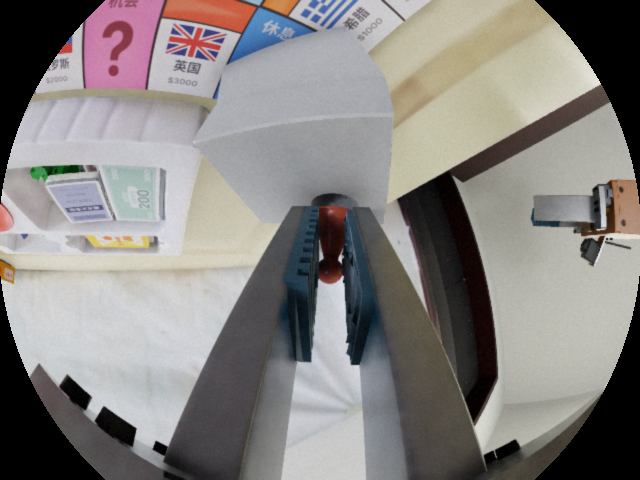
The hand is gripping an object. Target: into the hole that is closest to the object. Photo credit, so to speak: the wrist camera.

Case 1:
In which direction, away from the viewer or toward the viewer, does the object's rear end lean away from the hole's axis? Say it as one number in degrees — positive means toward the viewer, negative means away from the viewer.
-13
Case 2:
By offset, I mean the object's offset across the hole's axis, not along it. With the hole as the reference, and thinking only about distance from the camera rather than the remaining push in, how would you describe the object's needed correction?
Further from the camera
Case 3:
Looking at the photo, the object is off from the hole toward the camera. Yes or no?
Yes
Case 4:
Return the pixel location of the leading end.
[334, 212]
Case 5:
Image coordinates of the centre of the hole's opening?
[334, 206]
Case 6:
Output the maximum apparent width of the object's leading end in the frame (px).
45 px
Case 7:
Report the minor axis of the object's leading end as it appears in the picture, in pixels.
13 px
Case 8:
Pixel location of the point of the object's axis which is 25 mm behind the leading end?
[328, 280]
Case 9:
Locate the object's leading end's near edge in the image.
[335, 205]
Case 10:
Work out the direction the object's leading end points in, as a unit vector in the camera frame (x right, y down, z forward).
[0.10, -0.98, 0.15]
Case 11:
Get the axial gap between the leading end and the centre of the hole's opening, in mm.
4 mm
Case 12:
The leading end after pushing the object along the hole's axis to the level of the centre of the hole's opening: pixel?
[335, 204]
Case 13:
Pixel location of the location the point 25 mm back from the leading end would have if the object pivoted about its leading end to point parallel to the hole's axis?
[328, 278]
